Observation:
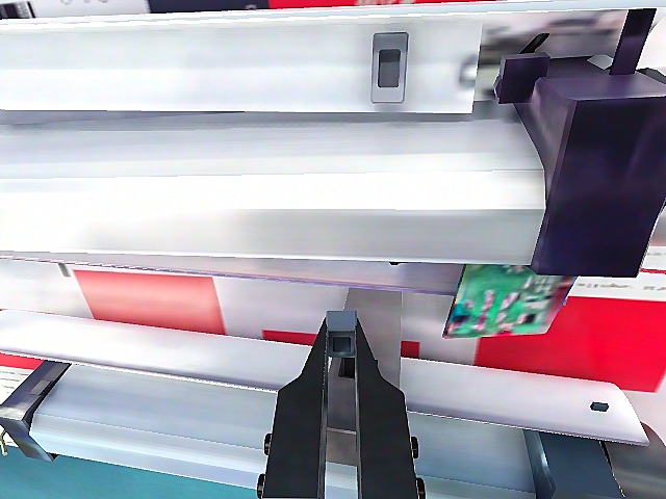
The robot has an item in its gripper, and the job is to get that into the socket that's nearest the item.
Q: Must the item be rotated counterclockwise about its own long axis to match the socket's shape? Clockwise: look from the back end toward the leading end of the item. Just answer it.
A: no

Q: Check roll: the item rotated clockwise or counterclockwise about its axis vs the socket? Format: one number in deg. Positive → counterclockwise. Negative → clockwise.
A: 9
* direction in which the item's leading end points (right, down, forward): [0.03, 0.68, 0.74]
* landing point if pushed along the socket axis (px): (342, 369)

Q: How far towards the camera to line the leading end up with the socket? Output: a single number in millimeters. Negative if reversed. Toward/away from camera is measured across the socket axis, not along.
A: -1

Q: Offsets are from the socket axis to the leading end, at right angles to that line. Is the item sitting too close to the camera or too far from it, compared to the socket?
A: Too close

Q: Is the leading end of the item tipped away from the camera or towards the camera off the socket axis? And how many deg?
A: away, 19°
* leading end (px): (341, 348)

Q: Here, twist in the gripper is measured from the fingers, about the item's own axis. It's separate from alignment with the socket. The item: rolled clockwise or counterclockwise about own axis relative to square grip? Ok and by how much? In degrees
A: 0°
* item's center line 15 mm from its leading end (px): (341, 327)
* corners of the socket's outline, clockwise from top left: (344, 357), (375, 361), (373, 379), (340, 375)
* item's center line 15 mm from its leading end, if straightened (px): (341, 316)
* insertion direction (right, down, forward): [0.01, 0.87, 0.48]
